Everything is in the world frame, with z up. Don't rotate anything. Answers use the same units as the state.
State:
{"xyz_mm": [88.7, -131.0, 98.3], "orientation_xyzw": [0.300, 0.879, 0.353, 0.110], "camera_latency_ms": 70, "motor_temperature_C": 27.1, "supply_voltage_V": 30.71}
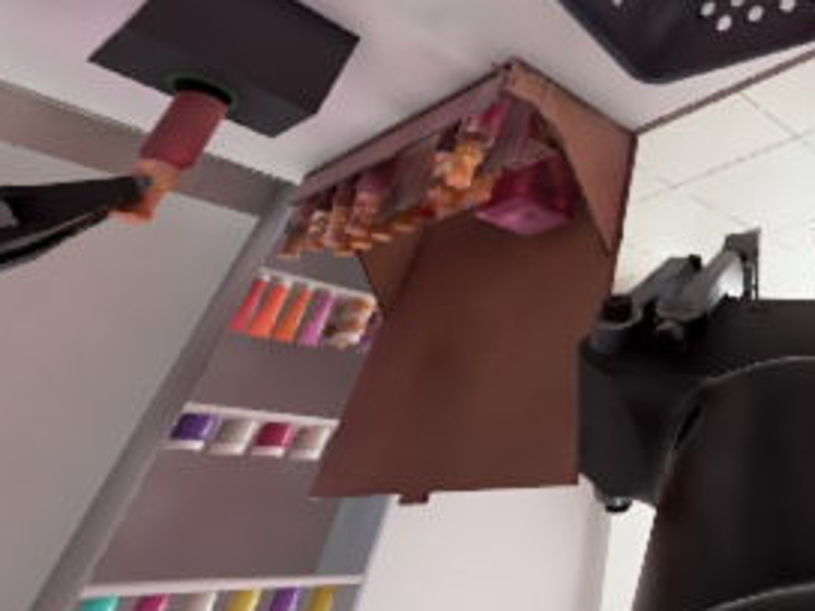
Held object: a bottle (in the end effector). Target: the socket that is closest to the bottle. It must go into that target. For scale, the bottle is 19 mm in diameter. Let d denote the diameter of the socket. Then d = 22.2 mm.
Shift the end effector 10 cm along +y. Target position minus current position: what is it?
[0.0, 100.0, 0.0]
